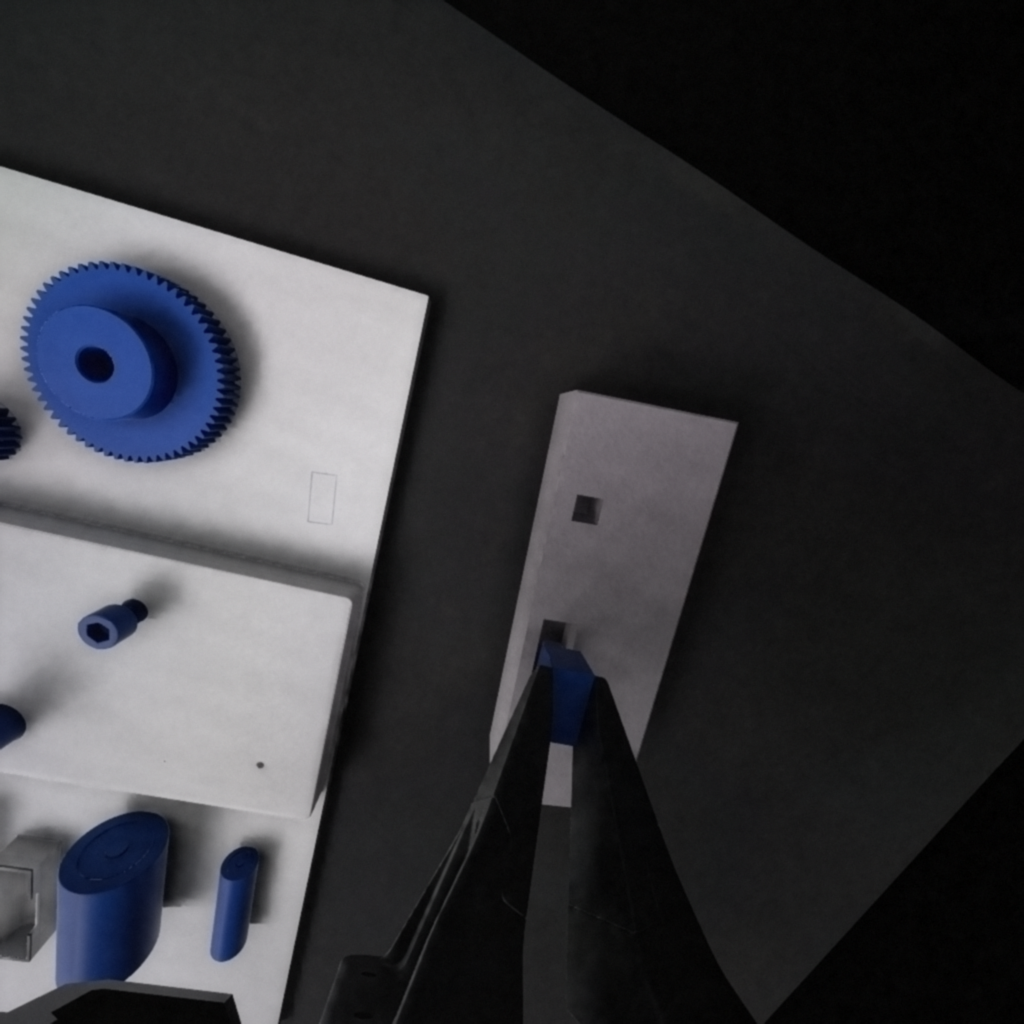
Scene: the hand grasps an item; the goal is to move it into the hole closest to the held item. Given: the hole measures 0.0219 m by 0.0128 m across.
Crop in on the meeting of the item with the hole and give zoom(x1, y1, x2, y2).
zoom(420, 560, 620, 760)
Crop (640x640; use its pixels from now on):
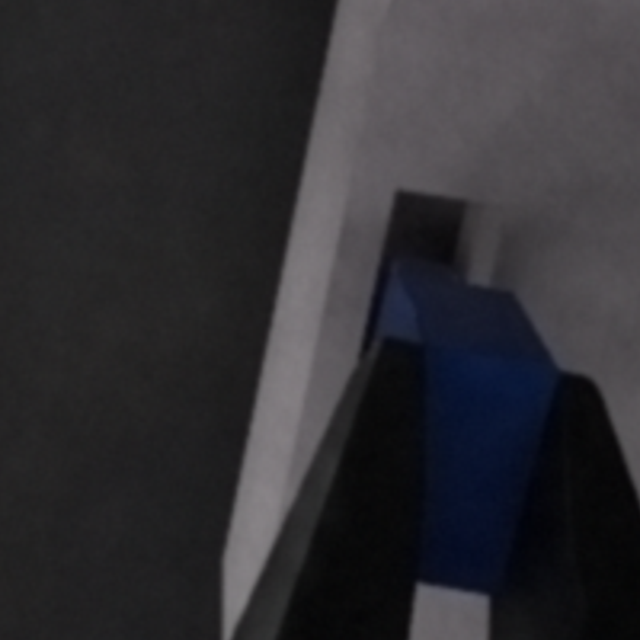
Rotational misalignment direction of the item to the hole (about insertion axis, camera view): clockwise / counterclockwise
clockwise
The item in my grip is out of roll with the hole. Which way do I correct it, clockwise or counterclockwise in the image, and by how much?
Counterclockwise, by 3°.
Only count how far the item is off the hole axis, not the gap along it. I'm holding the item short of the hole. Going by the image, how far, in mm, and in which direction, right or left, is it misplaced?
4 mm, left
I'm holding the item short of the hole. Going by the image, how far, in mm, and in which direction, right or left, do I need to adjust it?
4 mm, right
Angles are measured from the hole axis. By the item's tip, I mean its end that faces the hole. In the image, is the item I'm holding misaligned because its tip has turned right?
No
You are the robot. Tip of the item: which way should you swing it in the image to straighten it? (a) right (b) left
a
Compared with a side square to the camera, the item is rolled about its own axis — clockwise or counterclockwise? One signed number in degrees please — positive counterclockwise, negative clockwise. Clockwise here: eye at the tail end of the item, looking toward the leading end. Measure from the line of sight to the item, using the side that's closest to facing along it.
-35
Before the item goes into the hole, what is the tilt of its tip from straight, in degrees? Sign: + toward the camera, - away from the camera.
-9°
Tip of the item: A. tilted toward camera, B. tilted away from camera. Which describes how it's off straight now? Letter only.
B
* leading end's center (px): (412, 337)
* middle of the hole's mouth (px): (431, 285)
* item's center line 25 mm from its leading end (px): (462, 461)
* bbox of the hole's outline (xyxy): [357, 189, 508, 377]
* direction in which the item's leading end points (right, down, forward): [-0.09, -0.07, 0.99]
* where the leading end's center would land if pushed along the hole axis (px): (401, 293)
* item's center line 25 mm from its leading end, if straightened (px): (451, 504)
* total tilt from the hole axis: 10 degrees
